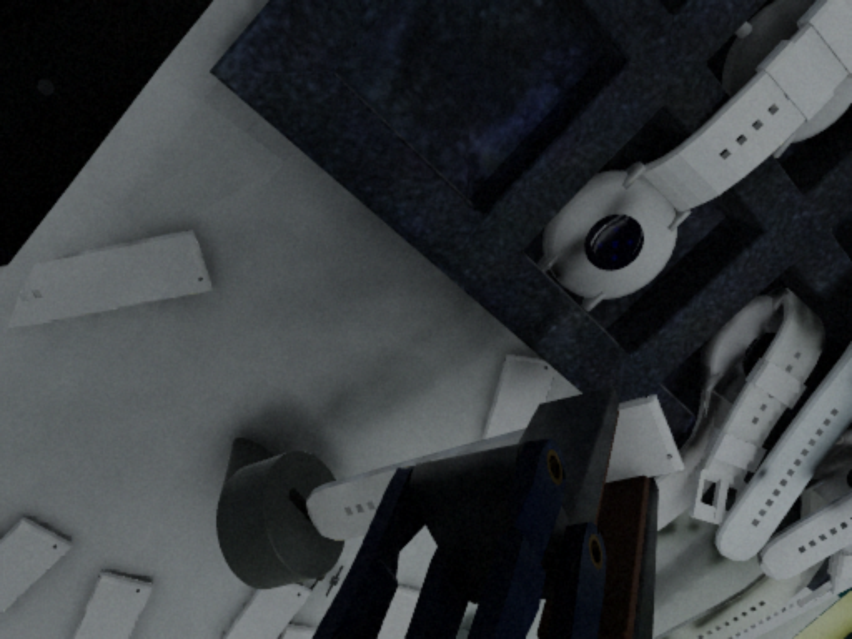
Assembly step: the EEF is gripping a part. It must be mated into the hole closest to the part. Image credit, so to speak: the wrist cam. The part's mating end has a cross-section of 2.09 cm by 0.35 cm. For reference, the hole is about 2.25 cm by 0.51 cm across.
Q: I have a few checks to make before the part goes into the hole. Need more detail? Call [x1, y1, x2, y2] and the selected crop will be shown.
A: [210, 410, 390, 590]
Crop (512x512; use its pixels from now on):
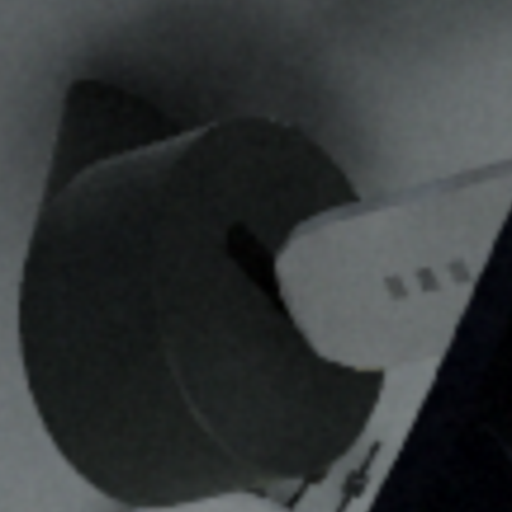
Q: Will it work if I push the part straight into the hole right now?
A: No. Roll the part 20° counterclockwise, as seen from its tail end. Shift the part 2.2 mm up in the image and 4.9 mm away from the camera. Then slide it straight in.
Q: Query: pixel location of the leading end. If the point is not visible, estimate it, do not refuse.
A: x=290, y=306
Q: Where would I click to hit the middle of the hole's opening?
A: x=282, y=289
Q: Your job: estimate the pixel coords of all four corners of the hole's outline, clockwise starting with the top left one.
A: x=235, y=214, x=340, y=328, x=328, y=362, x=221, y=247
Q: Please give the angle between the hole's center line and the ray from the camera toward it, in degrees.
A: 51
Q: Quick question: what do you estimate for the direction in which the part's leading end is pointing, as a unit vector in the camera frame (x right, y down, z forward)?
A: [-0.85, 0.32, 0.42]
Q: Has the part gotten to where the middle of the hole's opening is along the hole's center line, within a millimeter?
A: no
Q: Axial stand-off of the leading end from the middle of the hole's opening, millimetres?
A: 4.6 mm
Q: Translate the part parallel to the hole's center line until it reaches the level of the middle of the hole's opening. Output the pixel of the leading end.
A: x=261, y=314
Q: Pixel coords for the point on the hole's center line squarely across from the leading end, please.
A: x=311, y=281
